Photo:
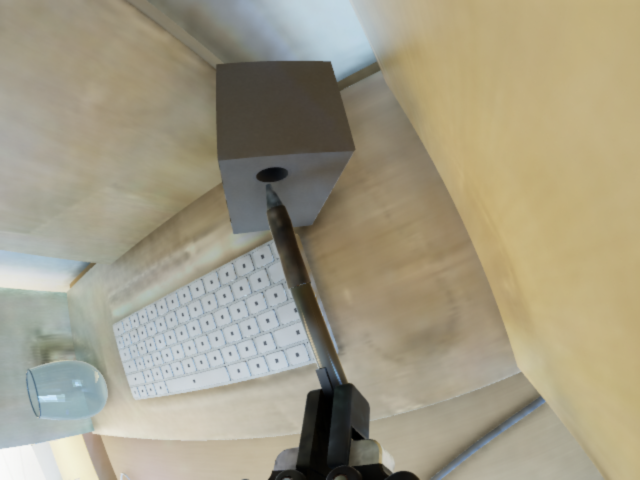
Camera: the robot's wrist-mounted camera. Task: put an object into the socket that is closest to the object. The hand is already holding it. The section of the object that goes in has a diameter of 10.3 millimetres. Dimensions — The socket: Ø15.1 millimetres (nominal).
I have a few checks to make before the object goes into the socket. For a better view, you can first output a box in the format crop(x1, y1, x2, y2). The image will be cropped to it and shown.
crop(190, 140, 310, 260)
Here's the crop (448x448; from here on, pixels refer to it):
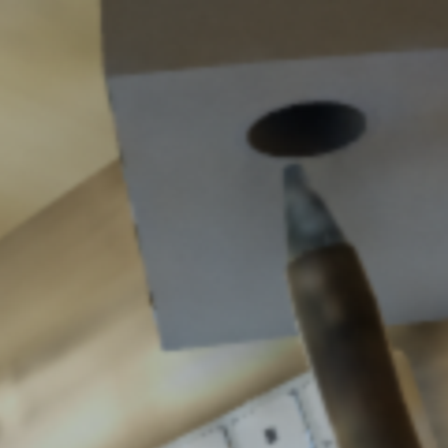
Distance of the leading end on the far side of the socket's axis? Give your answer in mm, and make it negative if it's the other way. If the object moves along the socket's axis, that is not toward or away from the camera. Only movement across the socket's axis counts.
+5.4
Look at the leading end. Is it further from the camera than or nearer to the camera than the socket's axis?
further
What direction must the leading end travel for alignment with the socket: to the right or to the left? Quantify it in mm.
2.6 mm right
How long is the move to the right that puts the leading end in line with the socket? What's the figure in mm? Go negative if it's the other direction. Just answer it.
+2.6
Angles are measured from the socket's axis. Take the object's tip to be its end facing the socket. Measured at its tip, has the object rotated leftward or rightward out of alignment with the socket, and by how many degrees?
Leftward, 9°
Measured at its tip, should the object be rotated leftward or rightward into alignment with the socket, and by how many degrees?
Rightward, 9°
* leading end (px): (291, 167)
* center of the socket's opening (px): (307, 130)
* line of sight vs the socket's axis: 64°
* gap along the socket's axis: 2.1 mm
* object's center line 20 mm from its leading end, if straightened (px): (311, 315)
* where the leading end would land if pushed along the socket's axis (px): (289, 152)
